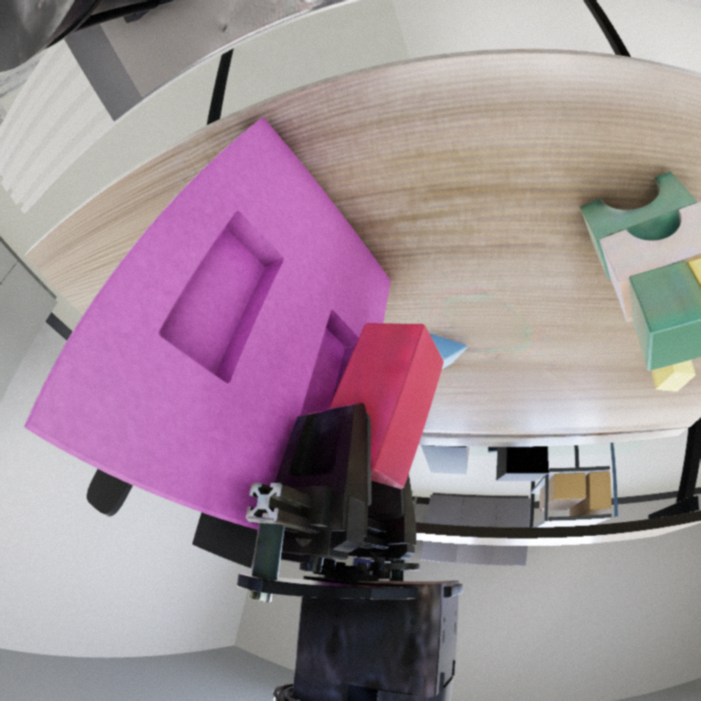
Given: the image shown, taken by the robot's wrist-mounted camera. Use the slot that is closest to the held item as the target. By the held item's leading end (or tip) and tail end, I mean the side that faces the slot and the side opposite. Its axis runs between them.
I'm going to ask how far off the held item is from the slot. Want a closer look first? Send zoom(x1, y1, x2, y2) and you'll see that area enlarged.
zoom(240, 240, 580, 580)
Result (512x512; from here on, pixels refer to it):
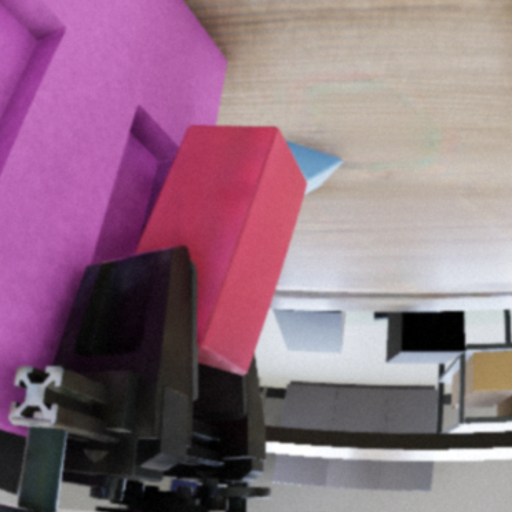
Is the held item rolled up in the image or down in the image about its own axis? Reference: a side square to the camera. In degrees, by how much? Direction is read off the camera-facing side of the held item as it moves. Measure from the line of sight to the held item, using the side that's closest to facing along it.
21° up
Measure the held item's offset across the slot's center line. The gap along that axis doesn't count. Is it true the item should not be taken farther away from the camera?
No
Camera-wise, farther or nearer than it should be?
Nearer
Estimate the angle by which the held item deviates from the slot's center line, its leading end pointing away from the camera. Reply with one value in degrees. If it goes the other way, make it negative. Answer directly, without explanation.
2
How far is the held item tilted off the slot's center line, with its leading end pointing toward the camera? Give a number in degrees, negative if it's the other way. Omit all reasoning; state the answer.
-2
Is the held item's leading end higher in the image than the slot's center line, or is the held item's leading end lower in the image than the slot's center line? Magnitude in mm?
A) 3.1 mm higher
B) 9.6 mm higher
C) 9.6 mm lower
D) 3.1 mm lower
C
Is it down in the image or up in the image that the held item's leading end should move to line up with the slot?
Up
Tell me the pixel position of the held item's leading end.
(173, 238)
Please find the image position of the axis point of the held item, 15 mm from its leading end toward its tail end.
(218, 246)
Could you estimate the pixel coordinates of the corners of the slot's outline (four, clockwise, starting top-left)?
(138, 103), (186, 155), (149, 322), (85, 283)
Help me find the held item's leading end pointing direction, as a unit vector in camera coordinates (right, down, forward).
[-0.80, -0.05, 0.59]
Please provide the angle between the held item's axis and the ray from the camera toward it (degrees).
55
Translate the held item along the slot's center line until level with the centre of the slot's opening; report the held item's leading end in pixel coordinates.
(143, 241)
